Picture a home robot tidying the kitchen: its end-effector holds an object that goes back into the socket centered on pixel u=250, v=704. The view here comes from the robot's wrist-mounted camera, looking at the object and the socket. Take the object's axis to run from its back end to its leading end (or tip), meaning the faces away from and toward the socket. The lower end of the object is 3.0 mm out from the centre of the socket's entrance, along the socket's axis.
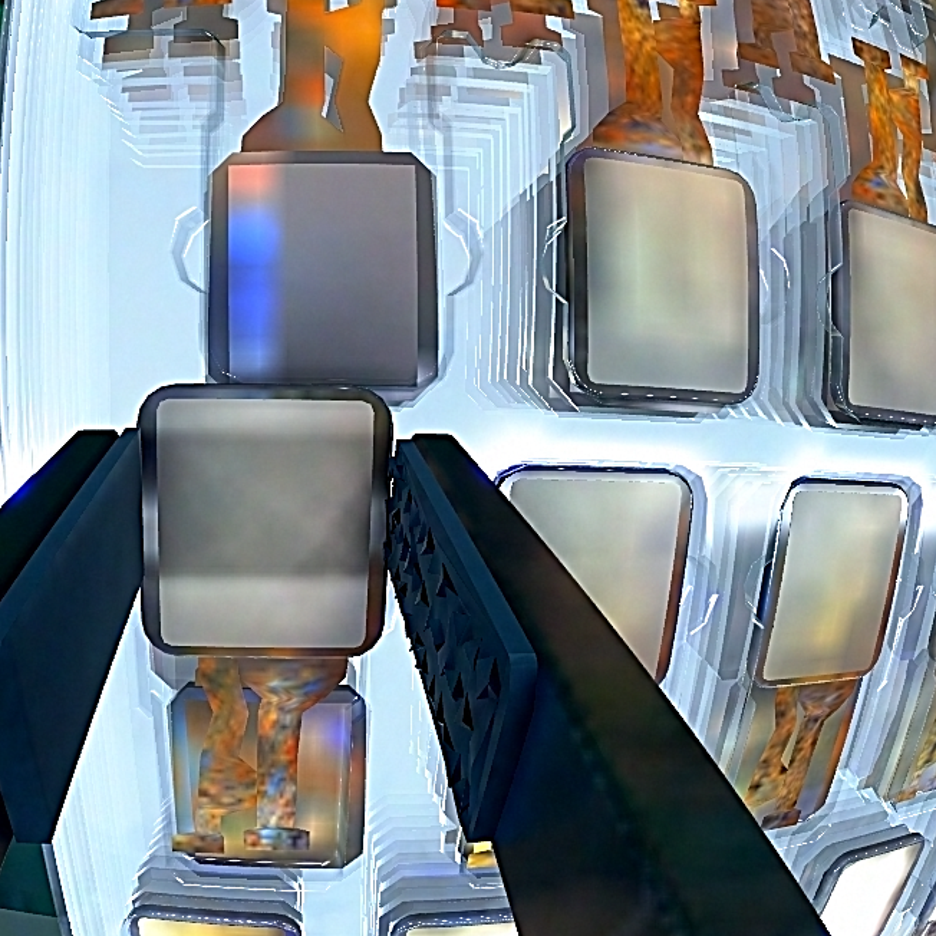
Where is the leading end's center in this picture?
(263, 523)
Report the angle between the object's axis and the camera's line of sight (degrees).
11
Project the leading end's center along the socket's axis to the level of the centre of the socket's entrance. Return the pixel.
(265, 519)
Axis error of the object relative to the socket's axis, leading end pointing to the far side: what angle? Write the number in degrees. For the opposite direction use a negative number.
2
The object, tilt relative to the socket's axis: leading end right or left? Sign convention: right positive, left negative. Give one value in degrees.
-4
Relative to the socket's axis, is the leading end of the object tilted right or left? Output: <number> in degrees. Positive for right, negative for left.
-4
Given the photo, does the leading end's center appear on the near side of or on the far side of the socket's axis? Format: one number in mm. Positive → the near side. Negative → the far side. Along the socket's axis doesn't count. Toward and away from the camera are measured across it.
28.8
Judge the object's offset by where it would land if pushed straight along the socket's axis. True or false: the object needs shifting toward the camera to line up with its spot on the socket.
False
